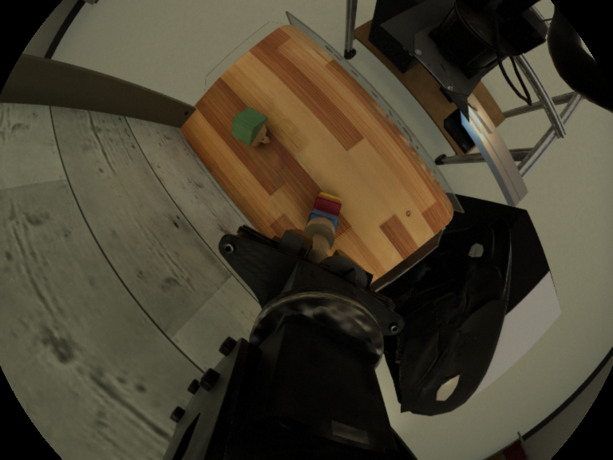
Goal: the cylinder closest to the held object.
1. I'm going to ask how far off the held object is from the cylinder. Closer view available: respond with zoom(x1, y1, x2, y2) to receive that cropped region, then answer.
zoom(260, 190, 360, 290)
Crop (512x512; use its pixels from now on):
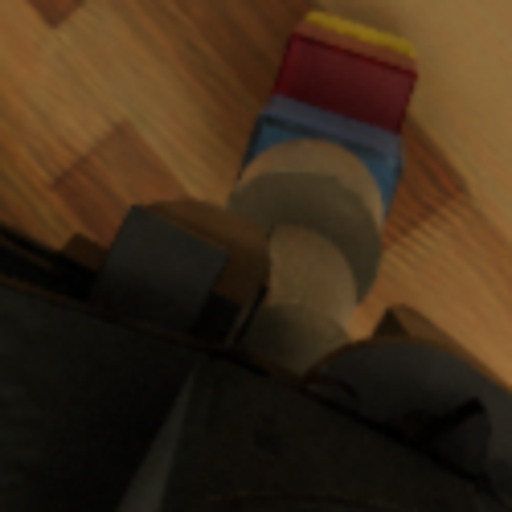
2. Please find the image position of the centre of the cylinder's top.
[296, 251]
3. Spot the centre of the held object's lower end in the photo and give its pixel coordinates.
[283, 295]
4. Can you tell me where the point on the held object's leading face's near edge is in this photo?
[302, 226]
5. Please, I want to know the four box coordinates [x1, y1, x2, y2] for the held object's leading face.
[212, 224, 355, 363]
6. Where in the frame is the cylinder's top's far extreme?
[274, 329]
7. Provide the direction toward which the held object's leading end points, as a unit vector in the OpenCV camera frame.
[0.04, -0.14, 0.99]
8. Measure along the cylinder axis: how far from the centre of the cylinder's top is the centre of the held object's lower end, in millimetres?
Can't tell exactly at this size: roughly 0 to 9 mm. A closer look would help.
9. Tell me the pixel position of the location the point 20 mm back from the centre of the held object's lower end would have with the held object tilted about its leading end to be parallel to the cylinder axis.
[272, 334]
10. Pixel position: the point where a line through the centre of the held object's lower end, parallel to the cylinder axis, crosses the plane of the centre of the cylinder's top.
[285, 289]
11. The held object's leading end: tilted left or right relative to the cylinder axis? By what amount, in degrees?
3 degrees left
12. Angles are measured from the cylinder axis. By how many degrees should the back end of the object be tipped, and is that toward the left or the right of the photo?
3°, toward the left.
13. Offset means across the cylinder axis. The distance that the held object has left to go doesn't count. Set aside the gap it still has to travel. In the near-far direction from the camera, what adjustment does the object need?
Move it nearer the camera.
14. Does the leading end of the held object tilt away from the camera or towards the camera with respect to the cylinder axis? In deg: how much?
6 degrees away
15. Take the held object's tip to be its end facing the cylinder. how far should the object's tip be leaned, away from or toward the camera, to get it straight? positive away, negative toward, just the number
-6°
